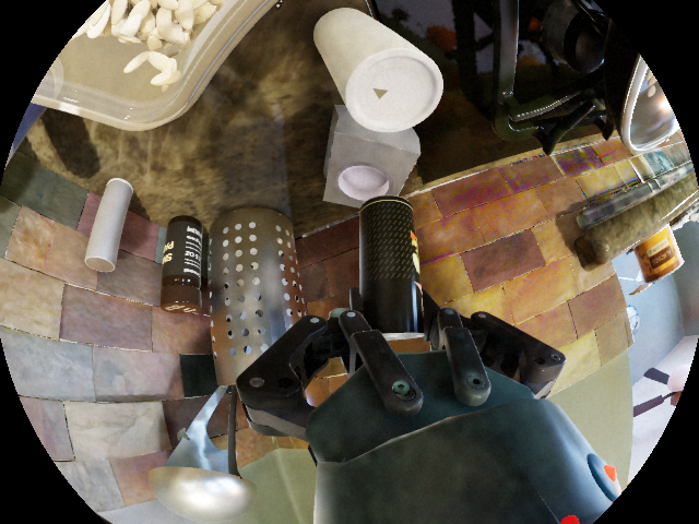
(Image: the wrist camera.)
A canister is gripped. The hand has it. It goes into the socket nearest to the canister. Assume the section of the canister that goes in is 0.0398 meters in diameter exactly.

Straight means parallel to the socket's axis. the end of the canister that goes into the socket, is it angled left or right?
left
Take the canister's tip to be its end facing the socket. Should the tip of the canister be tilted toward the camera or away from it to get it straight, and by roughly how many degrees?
Away from the camera, 4°
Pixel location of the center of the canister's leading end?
(386, 210)
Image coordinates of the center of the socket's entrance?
(363, 184)
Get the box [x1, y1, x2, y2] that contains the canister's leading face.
[359, 194, 412, 223]
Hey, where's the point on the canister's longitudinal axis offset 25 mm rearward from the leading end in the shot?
(388, 240)
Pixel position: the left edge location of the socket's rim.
(338, 182)
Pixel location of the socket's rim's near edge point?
(364, 165)
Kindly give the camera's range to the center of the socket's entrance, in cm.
19.9 cm
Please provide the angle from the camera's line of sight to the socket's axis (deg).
46°
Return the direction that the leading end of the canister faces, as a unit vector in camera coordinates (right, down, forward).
[0.00, -0.93, 0.37]
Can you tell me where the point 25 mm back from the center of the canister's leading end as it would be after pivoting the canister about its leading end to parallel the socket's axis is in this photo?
(384, 238)
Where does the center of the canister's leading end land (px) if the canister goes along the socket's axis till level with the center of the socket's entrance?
(387, 187)
